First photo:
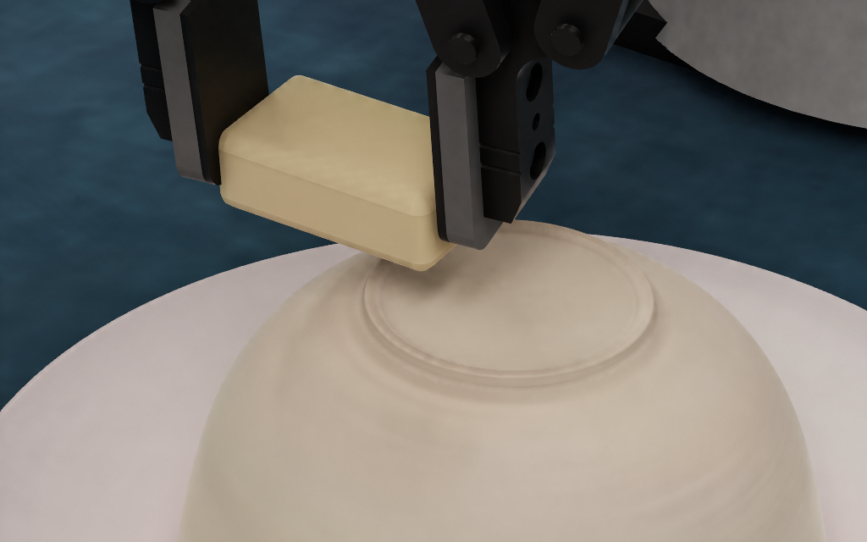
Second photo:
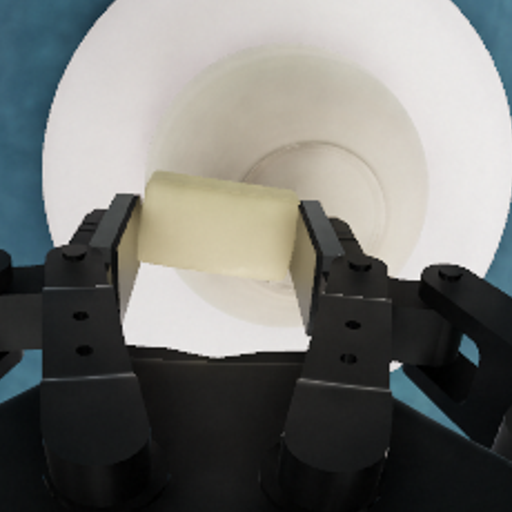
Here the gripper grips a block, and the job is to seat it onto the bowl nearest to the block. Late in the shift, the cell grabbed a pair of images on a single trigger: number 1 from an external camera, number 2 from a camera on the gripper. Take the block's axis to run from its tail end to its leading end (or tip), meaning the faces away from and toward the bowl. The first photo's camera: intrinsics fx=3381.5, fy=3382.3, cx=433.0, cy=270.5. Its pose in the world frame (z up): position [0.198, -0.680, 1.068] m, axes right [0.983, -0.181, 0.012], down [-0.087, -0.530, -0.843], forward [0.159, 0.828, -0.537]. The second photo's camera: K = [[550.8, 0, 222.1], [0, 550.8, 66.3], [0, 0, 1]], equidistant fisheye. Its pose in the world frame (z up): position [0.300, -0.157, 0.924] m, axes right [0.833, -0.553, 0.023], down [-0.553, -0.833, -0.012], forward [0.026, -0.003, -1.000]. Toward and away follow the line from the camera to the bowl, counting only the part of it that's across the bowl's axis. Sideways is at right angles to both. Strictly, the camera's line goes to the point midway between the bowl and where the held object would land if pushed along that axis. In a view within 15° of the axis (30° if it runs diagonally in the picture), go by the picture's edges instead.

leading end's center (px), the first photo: (360, 208)
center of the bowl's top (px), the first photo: (507, 298)
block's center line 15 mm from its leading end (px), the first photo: (356, 135)
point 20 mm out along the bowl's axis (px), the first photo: (510, 197)
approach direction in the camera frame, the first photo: [-0.01, 0.84, 0.54]
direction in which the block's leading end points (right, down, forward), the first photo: [0.03, 0.81, 0.59]
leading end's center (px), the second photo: (217, 217)
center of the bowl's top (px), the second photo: (309, 220)
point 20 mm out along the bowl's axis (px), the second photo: (322, 238)
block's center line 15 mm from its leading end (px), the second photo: (217, 235)
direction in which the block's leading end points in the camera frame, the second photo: [-0.01, -0.06, 1.00]
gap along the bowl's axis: 8.6 mm
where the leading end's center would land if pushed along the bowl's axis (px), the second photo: (217, 210)
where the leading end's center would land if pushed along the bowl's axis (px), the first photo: (360, 250)
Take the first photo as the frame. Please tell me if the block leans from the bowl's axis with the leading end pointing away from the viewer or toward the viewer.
away
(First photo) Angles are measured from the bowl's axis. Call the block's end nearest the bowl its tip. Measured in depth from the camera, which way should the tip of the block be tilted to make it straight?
Toward the camera
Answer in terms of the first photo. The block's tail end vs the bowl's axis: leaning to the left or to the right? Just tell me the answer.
left
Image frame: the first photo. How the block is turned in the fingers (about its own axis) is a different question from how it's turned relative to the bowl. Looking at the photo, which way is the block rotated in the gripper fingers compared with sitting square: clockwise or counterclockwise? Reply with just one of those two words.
clockwise
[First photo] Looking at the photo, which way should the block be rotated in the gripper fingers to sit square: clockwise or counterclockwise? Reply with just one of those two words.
counterclockwise
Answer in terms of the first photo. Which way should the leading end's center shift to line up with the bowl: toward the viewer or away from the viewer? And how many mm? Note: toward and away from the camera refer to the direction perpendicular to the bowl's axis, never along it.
toward, 14.6 mm
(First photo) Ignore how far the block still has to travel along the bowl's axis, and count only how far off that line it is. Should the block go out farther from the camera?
No
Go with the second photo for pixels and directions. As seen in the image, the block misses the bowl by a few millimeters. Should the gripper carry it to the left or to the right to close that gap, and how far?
To the right, 25.7 mm
